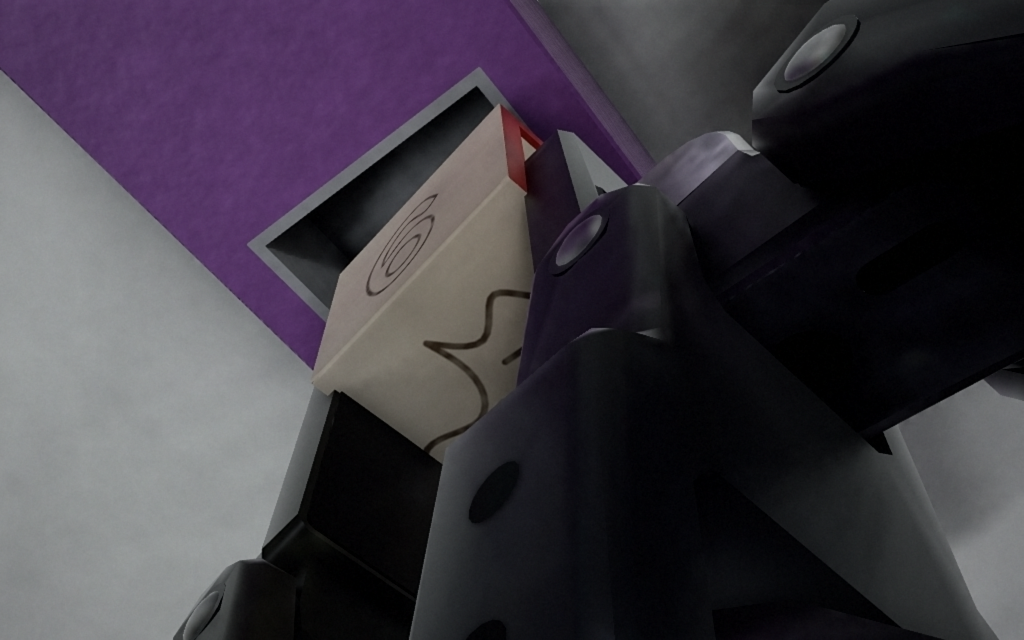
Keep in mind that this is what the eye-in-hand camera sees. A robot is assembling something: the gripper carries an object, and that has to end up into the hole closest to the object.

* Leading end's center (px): (503, 262)
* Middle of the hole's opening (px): (452, 261)
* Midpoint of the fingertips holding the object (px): (502, 311)
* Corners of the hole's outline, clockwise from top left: (265, 245), (478, 84), (632, 277), (429, 411)
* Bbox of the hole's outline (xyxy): [265, 84, 632, 411]
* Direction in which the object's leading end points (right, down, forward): [-0.05, -0.42, 0.91]
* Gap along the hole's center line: 5.0 mm
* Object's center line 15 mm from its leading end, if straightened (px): (508, 321)
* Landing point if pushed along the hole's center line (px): (501, 245)
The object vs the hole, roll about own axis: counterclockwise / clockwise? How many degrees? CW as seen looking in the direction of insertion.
Counterclockwise, 10 degrees
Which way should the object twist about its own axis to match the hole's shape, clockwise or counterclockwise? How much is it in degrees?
Clockwise, 10 degrees
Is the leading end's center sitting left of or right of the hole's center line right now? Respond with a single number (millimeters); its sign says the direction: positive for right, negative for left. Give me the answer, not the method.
6.7
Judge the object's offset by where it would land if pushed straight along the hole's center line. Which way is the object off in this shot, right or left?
It's off to the right.
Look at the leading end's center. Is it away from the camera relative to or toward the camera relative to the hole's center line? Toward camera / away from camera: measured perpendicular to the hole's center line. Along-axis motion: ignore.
Toward
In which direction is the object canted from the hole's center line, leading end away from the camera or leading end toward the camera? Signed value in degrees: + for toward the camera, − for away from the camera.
-6
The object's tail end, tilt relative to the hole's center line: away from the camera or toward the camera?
Toward
